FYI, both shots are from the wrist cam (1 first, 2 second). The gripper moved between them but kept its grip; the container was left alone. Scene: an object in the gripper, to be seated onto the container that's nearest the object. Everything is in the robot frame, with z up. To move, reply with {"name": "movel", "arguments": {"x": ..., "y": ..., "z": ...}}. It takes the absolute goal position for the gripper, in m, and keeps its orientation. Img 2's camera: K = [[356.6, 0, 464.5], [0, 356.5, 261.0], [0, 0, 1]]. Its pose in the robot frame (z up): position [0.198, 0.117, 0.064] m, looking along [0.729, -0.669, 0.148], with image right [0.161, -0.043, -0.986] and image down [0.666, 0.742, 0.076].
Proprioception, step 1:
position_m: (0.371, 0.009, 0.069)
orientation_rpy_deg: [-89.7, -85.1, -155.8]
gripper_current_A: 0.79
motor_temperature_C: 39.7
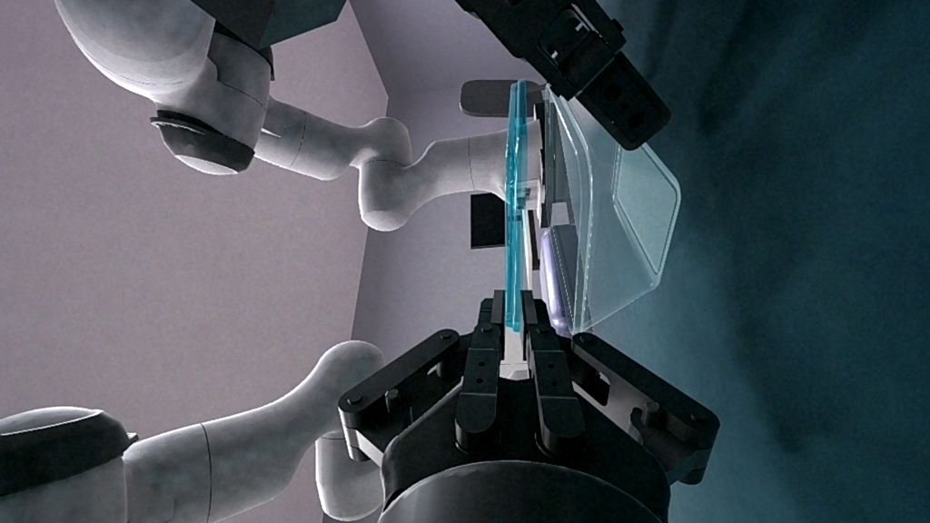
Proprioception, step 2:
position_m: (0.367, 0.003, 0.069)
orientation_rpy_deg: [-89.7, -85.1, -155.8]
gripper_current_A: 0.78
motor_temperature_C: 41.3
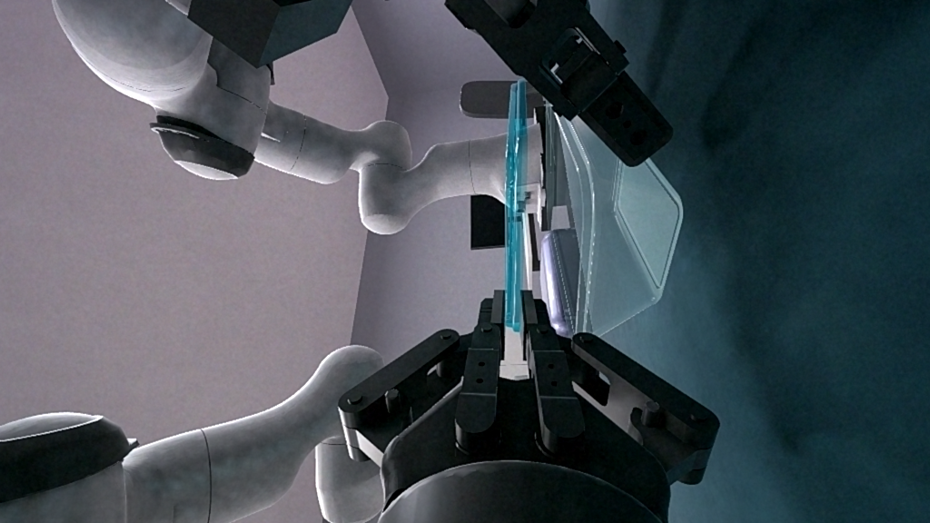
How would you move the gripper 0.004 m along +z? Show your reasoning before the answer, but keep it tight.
Now at (0.367, 0.003, 0.069)
Move by (0.000, 0.000, 0.004)
x: 0.367 + 0.000 = 0.367
y: 0.003 + 0.000 = 0.003
z: 0.069 + 0.004 = 0.073
Answer: {"name": "movel", "arguments": {"x": 0.367, "y": 0.003, "z": 0.073}}
